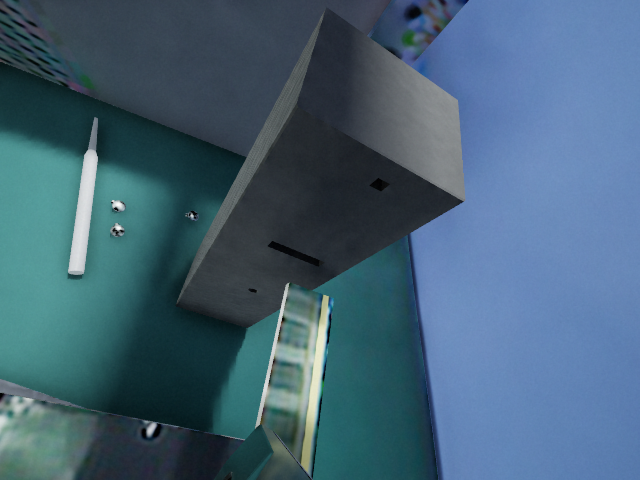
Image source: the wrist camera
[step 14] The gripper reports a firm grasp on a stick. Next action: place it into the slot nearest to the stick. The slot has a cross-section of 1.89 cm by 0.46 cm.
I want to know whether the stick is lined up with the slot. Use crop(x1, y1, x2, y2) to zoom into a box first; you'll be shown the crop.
crop(90, 150, 420, 480)
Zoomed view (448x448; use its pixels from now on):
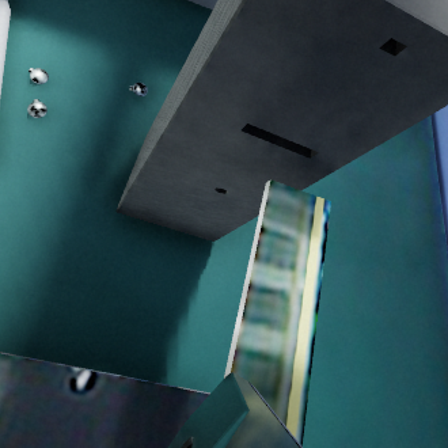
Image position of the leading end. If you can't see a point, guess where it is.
(299, 192)
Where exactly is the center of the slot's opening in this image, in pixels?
(280, 141)
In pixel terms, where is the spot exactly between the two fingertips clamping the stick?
(273, 445)
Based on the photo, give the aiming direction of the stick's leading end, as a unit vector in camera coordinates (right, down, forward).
[0.13, -0.82, 0.56]
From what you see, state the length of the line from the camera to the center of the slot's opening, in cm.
11.0 cm
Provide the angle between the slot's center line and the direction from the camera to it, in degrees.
62
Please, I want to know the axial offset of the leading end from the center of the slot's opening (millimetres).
8.3
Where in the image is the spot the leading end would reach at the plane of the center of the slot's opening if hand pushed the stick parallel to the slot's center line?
(304, 162)
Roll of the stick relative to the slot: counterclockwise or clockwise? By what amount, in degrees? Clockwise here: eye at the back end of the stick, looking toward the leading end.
1° clockwise
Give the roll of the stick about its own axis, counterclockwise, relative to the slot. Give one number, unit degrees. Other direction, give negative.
-1
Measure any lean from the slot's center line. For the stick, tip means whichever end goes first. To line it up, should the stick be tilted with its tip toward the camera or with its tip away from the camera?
Tilt it 3° with its tip toward the camera.
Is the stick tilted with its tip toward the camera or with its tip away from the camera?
It's tilted 3° with its tip away from the camera.
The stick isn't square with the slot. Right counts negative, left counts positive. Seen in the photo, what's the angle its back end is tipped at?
-2°
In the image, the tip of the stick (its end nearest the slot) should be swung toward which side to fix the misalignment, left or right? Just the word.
right
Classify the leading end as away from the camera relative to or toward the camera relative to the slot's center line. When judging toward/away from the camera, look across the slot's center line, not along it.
away
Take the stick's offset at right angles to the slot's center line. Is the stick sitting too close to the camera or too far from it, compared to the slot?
Too far
